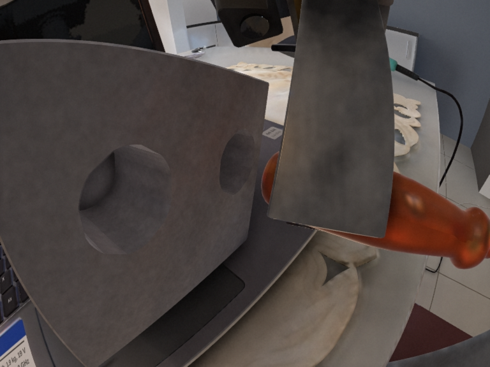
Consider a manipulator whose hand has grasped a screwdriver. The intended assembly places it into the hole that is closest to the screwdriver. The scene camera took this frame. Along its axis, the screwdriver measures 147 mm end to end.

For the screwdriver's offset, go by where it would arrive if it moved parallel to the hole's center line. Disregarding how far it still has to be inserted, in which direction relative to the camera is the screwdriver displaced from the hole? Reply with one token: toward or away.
toward
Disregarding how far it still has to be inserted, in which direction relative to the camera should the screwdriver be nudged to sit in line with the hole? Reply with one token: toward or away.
away
